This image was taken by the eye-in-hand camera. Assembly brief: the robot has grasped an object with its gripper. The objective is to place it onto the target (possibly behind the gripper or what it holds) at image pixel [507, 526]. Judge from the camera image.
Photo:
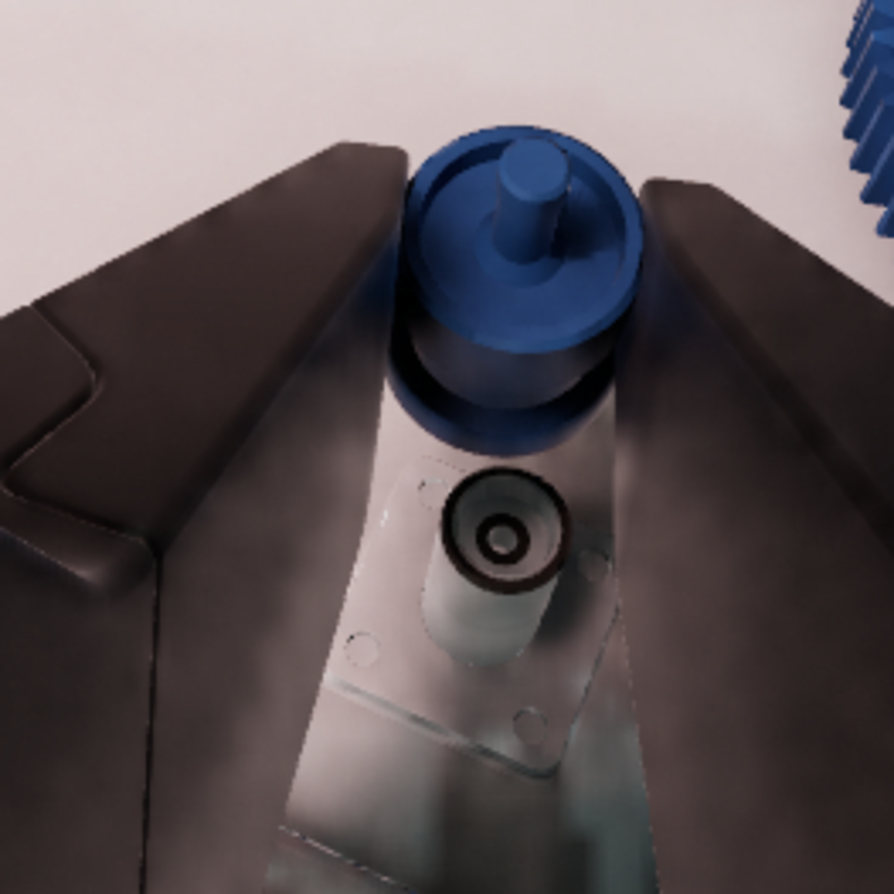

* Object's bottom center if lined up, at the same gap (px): x=531, y=452
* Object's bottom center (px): x=499, y=343

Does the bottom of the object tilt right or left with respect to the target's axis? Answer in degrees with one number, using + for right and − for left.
+1

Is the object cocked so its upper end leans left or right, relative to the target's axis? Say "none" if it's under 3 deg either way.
none

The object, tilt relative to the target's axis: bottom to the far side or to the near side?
Far side

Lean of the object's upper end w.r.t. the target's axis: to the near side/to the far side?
Near side
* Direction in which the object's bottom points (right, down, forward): [-0.04, 0.51, 0.86]
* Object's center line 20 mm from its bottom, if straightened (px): x=545, y=162
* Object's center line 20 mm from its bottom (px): x=532, y=184
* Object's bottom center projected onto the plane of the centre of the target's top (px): x=478, y=424

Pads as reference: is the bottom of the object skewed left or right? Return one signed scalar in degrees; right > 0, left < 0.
0

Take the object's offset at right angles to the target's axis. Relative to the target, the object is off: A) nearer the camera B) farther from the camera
B

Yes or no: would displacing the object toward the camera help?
Yes

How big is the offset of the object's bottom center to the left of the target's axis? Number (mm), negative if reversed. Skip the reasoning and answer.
+4
